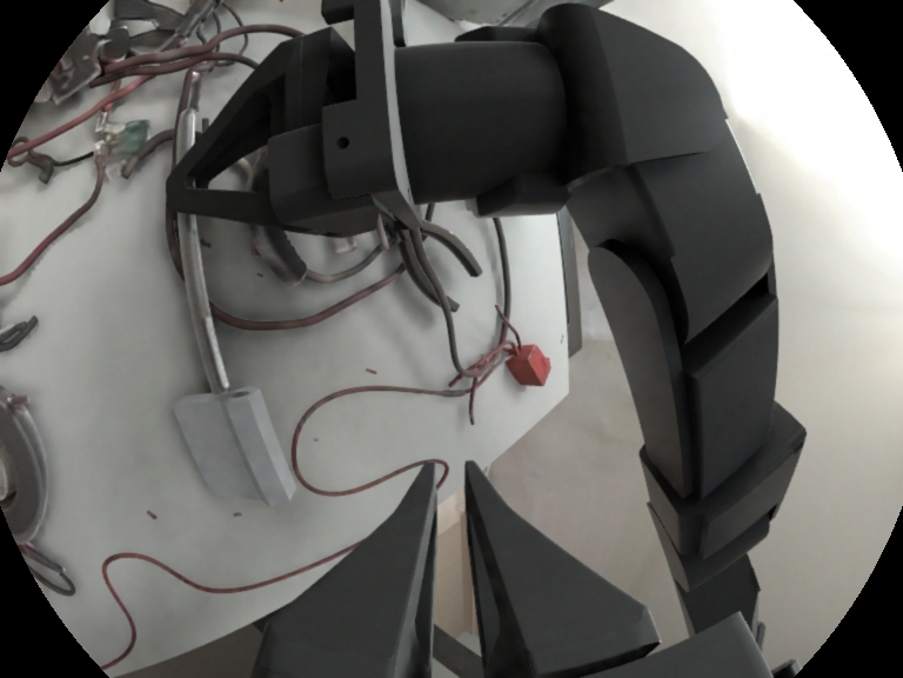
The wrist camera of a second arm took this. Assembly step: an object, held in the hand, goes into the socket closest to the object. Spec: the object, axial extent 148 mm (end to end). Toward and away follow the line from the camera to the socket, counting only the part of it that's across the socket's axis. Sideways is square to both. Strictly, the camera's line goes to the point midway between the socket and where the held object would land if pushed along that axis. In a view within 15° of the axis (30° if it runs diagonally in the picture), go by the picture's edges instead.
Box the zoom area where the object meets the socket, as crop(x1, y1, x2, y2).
crop(160, 300, 300, 440)
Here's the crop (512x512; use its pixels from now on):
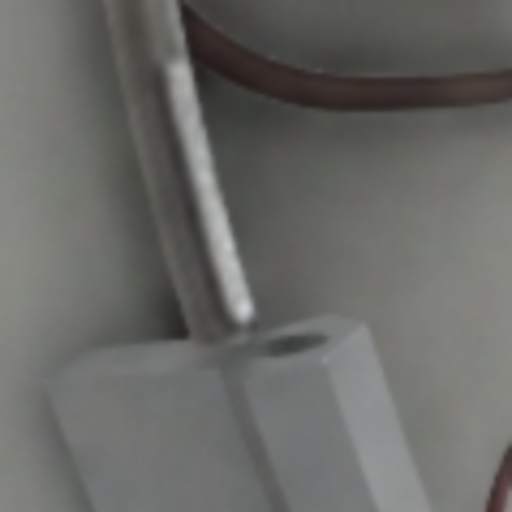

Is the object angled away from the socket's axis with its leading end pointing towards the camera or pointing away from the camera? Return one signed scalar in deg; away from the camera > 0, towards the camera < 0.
1

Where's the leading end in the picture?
[229, 350]

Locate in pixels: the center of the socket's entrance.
[288, 345]

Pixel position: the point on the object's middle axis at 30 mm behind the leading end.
[160, 101]

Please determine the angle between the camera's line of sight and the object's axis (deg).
75 degrees

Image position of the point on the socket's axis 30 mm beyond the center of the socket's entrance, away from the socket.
[217, 93]

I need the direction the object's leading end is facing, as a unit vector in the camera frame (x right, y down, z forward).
[0.12, 0.96, 0.25]

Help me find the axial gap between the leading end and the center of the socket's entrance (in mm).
0.7 mm

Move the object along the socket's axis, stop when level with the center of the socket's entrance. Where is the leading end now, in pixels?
[231, 356]

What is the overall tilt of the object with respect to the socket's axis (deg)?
1 degree
